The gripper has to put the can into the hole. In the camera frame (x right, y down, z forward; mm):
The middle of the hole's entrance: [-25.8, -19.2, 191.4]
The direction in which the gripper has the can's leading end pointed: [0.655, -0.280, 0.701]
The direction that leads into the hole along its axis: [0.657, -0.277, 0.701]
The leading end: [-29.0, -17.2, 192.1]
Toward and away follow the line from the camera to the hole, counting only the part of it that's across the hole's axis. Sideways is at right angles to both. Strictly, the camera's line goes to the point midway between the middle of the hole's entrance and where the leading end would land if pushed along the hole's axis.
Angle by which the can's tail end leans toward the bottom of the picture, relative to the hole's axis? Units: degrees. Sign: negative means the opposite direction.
0

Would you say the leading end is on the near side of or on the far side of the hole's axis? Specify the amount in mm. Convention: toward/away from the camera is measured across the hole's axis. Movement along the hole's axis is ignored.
2.9 mm to the far side

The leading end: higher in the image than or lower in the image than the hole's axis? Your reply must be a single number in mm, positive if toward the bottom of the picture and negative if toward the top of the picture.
1.1
